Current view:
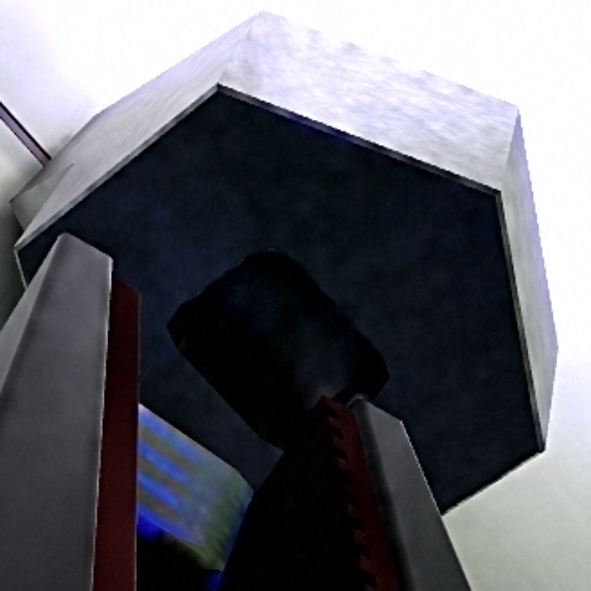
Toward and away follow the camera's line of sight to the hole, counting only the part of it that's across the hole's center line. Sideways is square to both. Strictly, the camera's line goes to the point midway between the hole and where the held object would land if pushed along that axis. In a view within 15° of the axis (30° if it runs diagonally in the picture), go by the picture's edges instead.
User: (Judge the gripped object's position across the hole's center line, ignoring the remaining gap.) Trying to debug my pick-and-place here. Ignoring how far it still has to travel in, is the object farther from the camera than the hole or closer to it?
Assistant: Closer
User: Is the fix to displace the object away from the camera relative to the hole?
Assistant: Yes
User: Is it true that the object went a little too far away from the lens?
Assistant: No
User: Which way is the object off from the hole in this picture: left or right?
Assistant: left
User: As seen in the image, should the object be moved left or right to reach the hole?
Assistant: Right
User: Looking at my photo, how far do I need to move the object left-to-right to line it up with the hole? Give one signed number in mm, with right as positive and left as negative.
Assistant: +6.9 mm
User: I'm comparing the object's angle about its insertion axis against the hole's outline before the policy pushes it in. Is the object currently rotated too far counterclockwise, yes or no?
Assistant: Yes.
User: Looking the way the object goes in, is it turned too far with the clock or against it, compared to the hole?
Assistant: Against it
